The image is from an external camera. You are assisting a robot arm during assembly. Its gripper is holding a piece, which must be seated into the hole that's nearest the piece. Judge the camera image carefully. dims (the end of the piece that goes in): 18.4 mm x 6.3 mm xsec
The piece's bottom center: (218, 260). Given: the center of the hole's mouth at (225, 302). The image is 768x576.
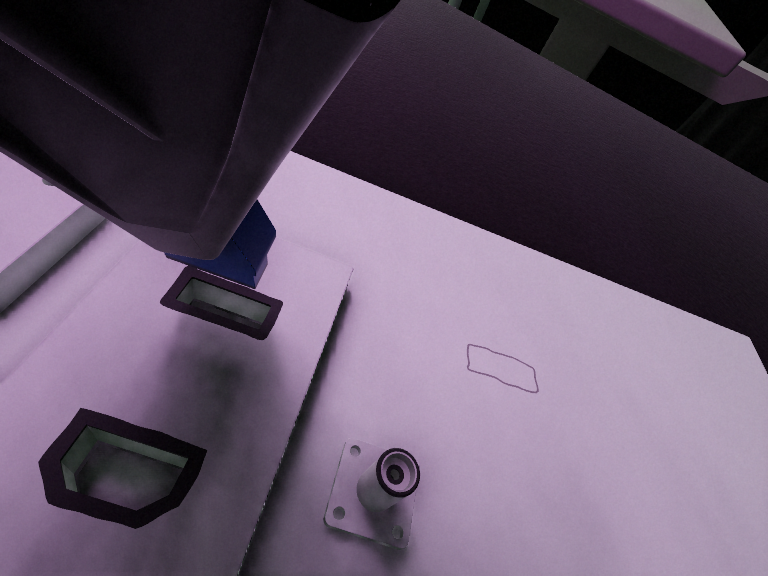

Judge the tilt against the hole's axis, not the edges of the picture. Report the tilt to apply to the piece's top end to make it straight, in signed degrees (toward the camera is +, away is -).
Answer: -13°
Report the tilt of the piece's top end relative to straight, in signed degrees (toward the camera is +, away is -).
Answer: +13°
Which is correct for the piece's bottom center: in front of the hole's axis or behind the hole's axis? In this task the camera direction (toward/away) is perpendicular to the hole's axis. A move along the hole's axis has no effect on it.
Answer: behind
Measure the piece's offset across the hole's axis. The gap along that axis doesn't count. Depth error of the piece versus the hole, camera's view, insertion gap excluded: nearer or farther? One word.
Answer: farther
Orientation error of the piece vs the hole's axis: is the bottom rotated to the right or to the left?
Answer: right
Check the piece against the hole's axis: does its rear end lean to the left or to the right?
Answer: left
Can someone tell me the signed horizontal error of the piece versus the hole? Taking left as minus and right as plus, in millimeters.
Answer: -1.4 mm
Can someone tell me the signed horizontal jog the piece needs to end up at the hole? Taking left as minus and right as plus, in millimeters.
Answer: +1.4 mm
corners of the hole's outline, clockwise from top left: (191, 275), (272, 305), (259, 330), (174, 299)
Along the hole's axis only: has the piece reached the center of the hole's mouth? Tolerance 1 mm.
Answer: no
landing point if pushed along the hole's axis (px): (218, 299)
